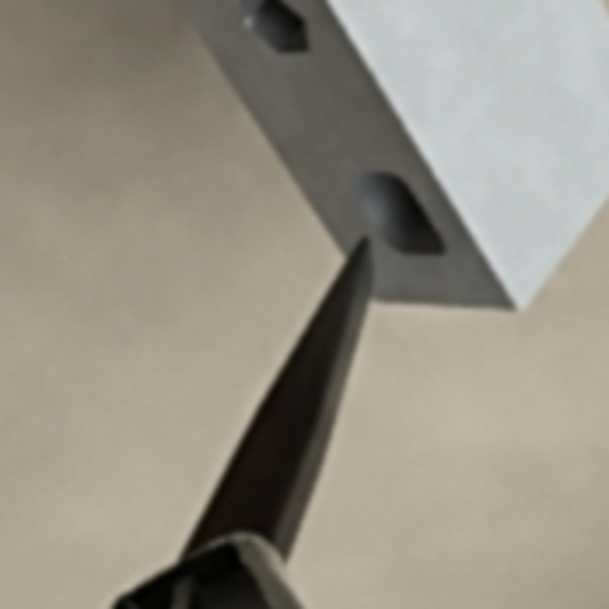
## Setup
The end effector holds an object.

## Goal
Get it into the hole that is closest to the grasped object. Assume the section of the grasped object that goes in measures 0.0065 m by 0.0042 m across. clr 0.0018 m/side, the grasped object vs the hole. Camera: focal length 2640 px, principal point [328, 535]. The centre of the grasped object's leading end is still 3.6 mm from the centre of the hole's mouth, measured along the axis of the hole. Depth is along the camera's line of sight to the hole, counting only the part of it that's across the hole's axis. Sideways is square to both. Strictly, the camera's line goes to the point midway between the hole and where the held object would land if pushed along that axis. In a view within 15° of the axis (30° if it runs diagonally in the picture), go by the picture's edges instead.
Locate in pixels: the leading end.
[368, 256]

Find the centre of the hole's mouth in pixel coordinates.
[396, 213]

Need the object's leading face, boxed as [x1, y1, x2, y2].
[359, 233, 378, 279]

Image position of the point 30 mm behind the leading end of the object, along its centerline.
[259, 505]

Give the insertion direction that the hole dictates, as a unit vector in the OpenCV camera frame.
[0.55, -0.73, 0.41]

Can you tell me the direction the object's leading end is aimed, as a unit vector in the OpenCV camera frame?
[0.31, -0.75, 0.59]

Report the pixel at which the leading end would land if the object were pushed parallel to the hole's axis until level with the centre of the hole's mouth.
[390, 229]

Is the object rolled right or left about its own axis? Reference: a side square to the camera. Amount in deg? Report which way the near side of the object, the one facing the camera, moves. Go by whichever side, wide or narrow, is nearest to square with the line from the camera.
left, 23°

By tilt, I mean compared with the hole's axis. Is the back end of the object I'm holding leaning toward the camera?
Yes.

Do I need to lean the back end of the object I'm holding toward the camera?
No.

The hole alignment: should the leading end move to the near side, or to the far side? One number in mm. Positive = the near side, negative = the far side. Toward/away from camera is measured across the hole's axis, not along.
2.8

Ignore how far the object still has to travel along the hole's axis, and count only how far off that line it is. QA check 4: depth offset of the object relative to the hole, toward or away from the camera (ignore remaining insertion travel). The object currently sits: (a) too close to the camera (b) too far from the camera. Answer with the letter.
b

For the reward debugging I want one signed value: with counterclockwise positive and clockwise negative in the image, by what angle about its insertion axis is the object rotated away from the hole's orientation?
-24°

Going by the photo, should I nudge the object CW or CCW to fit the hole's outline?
Nudge it 24° CCW.

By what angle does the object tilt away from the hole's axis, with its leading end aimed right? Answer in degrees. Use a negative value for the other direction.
-11
